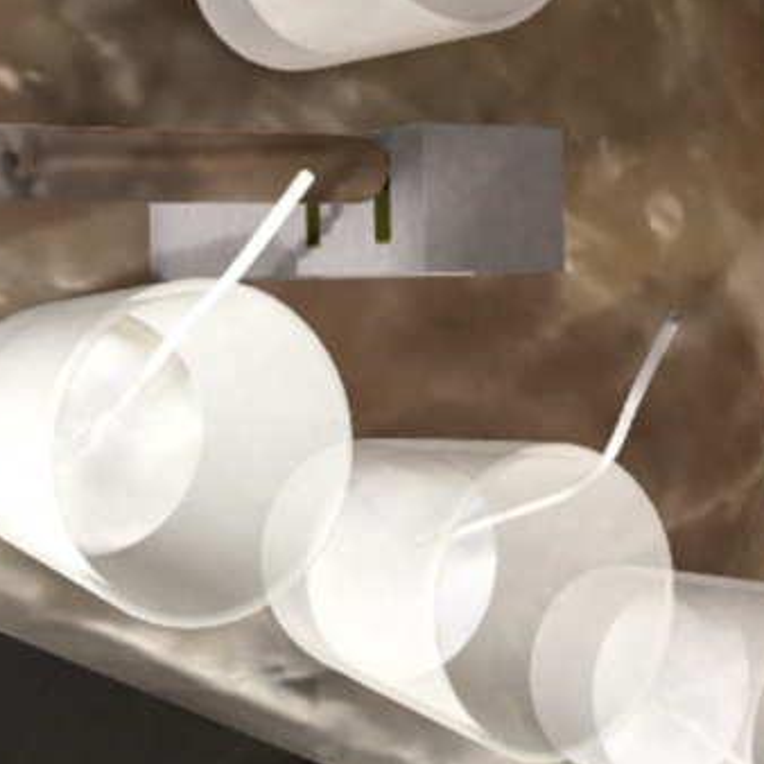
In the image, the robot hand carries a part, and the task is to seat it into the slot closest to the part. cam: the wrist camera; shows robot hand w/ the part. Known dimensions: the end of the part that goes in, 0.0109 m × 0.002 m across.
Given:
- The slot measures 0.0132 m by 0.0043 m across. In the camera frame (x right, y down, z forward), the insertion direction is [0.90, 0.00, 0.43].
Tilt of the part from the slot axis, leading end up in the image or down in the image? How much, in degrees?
0°
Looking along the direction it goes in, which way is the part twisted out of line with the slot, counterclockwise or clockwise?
It's twisted 7° clockwise out of line.
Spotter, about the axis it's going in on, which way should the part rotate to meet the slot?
Counterclockwise
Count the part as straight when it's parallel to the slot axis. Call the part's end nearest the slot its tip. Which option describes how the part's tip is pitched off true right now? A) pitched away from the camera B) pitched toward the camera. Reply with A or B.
B
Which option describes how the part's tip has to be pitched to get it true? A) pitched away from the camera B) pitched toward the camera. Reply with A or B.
A
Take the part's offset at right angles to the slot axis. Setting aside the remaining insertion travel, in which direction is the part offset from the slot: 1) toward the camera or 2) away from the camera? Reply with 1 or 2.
1
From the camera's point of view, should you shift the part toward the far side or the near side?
The far side
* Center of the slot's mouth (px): [381, 198]
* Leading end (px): [386, 169]
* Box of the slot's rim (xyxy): [373, 155, 390, 239]
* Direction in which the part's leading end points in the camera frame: [0.93, 0.00, 0.36]
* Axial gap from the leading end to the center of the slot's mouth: 1.4 mm
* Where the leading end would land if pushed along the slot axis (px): [394, 169]
